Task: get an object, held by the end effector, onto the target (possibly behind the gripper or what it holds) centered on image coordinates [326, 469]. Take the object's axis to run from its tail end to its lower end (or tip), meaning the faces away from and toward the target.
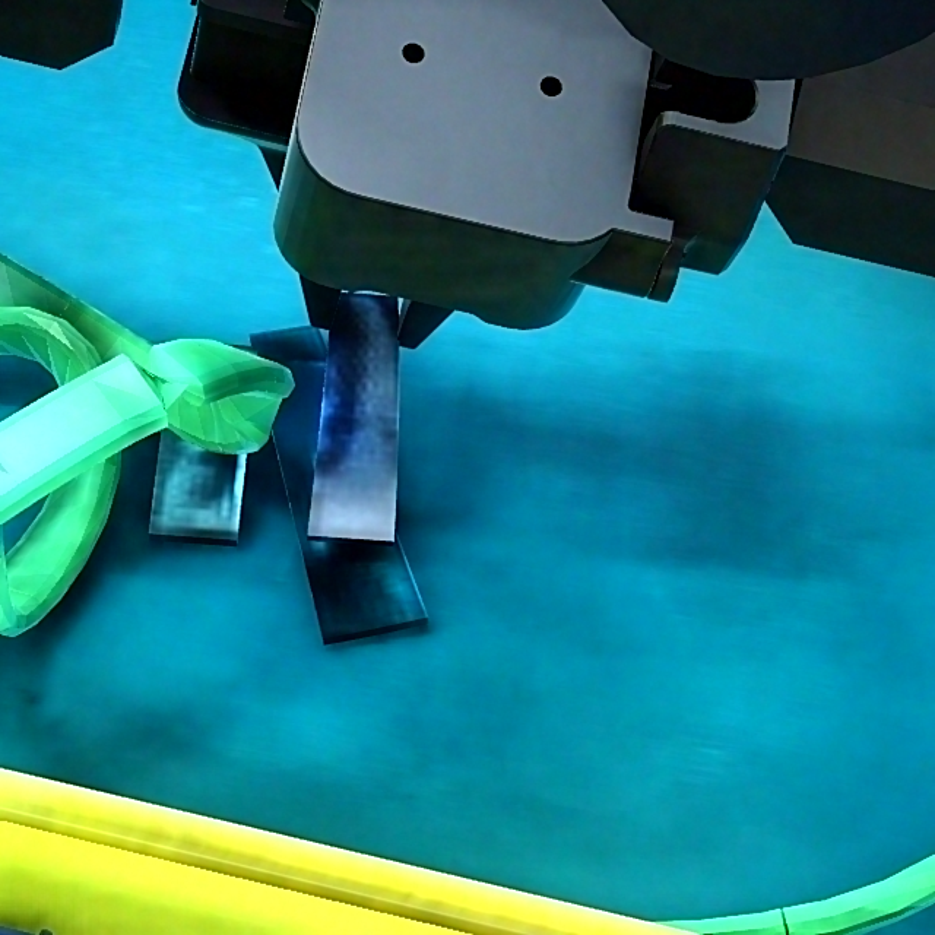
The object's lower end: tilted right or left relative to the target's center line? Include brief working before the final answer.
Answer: Lower end at x=356, y=416
10 mm back along its center line: x=360, y=383
If it were straight, that would be at x=355, y=375
The difference has a component of 4.4 px right
At about 5.29 px/mm, that's 4.4 / 5.29 = 0.8 mm
Its tail end leans asin(0.8 / 10) = 5° that way, so its lower end points left
Answer: Left
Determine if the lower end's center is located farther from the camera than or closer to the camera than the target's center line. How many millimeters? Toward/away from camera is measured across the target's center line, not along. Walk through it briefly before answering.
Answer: Lower end at x=356, y=416, target at x=326, y=469
Gap along the axis ≈ 9.6 mm
Pushed straight on, it lands at x=356, y=454
Its miss has a component of 14.6 px farther from the camera
Scale that way ≈ 3.31 px/mm
Offset = 14.6 / 3.31 = 4.4 mm
Answer: 4.4 mm farther
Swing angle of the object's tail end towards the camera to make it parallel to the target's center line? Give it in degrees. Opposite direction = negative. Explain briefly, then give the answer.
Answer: Lower end at x=356, y=416
10 mm back along its center line: x=360, y=383
If it were straight, that would be at x=355, y=375
The difference has a component of 7.1 px closer to the camera
At about 3.25 px/mm, that's 7.1 / 3.25 = 2.2 mm
Its tail end leans asin(2.2 / 10) = 13° that way, so its lower end points farther from the camera
Answer: -13
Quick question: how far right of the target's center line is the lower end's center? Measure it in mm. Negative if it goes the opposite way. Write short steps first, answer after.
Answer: Lower end at x=356, y=416, target at x=326, y=469
Gap along the axis ≈ 9.6 mm
Pushed straight on, it lands at x=356, y=454
Its miss has a component of 29.8 px right
Scale that way ≈ 5.15 px/mm
Offset = 29.8 / 5.15 = 5.8 mm
Answer: 5.8
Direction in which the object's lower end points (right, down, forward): [-0.12, 0.60, 0.79]
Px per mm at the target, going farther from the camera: 3.3
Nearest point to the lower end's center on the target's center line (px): x=325, y=431
